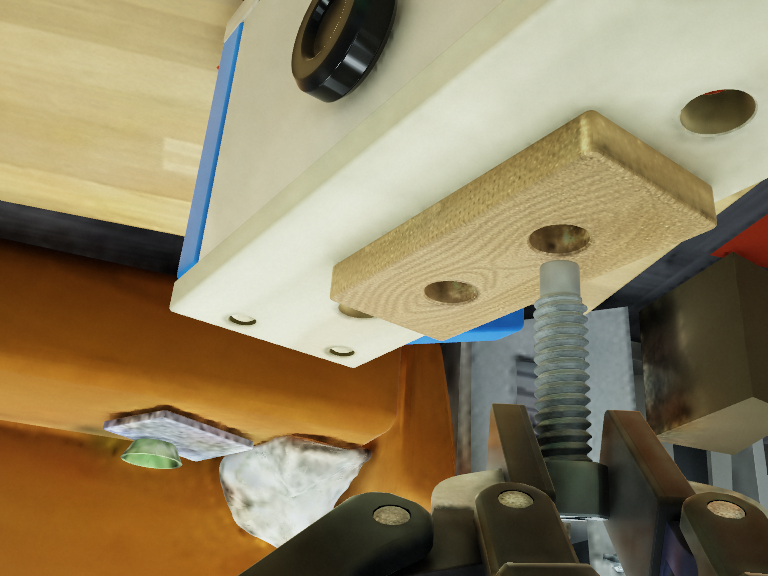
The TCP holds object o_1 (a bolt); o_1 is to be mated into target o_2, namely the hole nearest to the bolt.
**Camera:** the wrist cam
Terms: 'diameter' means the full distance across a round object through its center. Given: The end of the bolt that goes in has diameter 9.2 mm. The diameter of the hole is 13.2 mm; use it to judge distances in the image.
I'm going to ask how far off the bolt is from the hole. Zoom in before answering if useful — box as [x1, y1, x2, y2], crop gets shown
[440, 220, 680, 460]
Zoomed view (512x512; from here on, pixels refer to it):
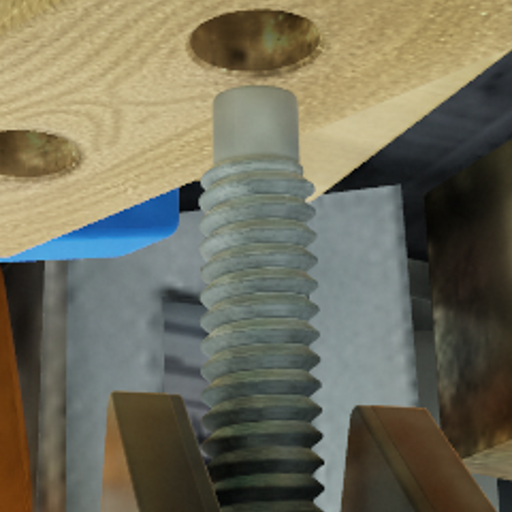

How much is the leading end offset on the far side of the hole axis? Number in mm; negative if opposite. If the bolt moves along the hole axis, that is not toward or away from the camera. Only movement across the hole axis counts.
-1.8

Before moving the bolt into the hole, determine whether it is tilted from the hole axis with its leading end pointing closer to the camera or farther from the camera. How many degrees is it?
closer, 8 degrees

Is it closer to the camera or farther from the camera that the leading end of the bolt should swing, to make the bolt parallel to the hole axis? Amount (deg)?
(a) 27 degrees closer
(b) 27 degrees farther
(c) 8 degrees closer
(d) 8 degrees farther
d
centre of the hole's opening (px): (255, 44)
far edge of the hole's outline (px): (256, 75)
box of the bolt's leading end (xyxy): [212, 82, 297, 111]
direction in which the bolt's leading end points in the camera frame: [0.05, -0.95, 0.31]
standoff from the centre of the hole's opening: 7.1 mm
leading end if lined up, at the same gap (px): (257, 105)
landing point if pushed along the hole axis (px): (252, 35)
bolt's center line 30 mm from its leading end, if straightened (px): (264, 381)
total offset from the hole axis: 1.8 mm
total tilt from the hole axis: 8 degrees
